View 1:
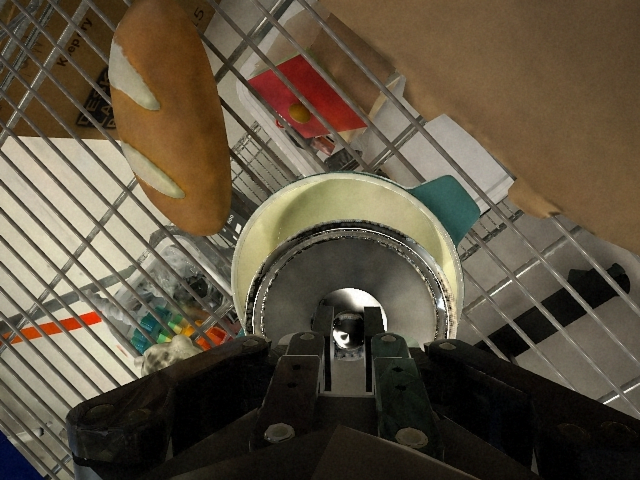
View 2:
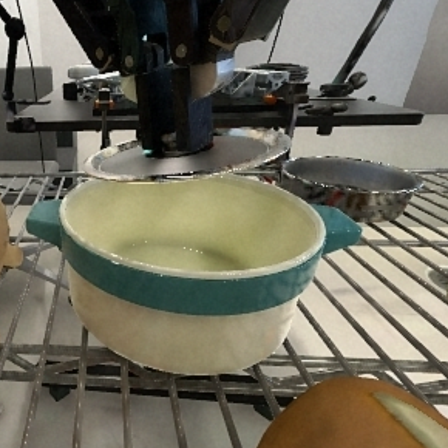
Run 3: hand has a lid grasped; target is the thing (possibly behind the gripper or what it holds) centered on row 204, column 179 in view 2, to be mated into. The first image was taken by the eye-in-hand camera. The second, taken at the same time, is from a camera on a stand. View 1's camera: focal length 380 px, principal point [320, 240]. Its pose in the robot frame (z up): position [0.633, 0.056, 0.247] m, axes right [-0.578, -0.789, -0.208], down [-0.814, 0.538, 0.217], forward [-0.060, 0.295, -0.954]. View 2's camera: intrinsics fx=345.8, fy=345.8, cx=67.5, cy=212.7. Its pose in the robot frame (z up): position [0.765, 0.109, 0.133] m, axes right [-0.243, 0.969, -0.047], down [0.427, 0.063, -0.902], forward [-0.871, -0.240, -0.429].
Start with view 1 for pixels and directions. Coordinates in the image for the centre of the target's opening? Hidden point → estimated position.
[340, 292]

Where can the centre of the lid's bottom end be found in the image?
[348, 321]

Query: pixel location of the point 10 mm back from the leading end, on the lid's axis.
[348, 330]

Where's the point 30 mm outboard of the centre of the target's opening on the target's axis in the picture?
[329, 315]

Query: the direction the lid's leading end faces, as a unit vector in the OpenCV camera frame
[0.06, -0.16, 0.98]

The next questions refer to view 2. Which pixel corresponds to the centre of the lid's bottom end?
[177, 157]

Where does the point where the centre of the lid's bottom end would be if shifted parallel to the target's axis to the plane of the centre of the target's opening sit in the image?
[173, 196]

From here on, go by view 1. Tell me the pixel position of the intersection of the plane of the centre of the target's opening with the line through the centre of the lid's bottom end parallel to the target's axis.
[354, 304]

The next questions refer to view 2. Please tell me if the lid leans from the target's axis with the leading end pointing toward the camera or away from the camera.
Toward

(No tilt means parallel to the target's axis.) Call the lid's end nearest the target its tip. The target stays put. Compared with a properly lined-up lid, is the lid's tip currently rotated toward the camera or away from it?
The tip is rotated 2° toward the camera.

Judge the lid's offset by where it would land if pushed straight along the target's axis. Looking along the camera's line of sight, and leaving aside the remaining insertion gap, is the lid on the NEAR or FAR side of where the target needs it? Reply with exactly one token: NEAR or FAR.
FAR

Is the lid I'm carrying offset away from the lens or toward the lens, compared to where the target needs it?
It's offset away from the lens.

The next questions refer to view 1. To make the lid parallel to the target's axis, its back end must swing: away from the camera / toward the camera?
Away
